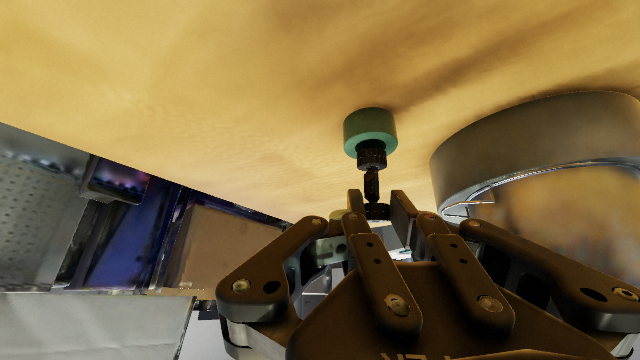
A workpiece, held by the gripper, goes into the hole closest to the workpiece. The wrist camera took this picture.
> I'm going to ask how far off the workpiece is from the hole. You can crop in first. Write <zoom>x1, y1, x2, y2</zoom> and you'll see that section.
<zoom>310, 130, 440, 260</zoom>
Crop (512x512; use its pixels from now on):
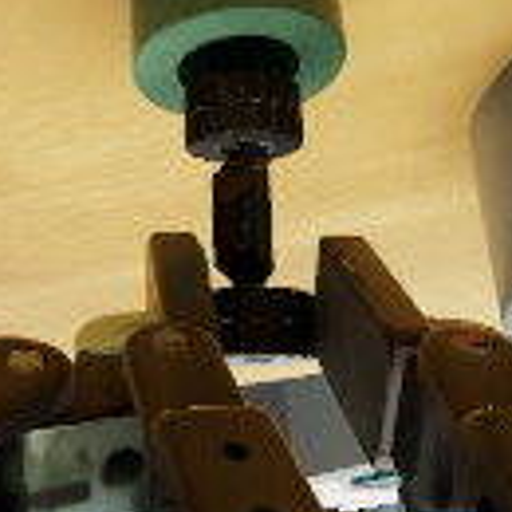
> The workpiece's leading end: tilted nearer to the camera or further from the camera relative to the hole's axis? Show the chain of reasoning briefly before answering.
Leading end at [241, 89]
30 mm back along its center line: [248, 252]
If it were straight, that would be at [254, 243]
The difference has a component of 11.6 px further from the camera
At about 2.19 px/mm, that's 11.6 / 2.19 = 5.3 mm
Its back end leans asin(5.3 / 30) = 10° that way, so its leading end points nearer to the camera
Final answer: Nearer
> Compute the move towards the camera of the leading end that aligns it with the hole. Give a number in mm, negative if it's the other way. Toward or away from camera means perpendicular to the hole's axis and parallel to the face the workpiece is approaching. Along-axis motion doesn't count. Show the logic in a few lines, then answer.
Leading end at [241, 89], hole at [237, 69]
Gap along the axis ≈ 2.4 mm
Pushed straight in, it lands at [240, 77]
Its miss has a component of 8.6 px further from the camera
Scale that way ≈ 2.93 px/mm
Offset = 8.6 / 2.93 = 2.9 mm
Final answer: 2.9
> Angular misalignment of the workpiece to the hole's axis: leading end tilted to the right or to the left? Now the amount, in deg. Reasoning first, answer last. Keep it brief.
Leading end at [241, 89]
30 mm back along its center line: [248, 252]
If it were straight, that would be at [254, 243]
The difference has a component of 7.1 px to the left
At about 6.01 px/mm, that's 7.1 / 6.01 = 1.2 mm
Its back end leans asin(1.2 / 30) = 2° that way, so its leading end points to the right
Final answer: Right, 2°
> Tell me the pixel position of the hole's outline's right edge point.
[300, 62]
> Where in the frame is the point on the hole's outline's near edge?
[234, 35]
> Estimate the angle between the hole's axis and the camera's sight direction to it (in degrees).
58°
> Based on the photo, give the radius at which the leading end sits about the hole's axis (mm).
2.9 mm
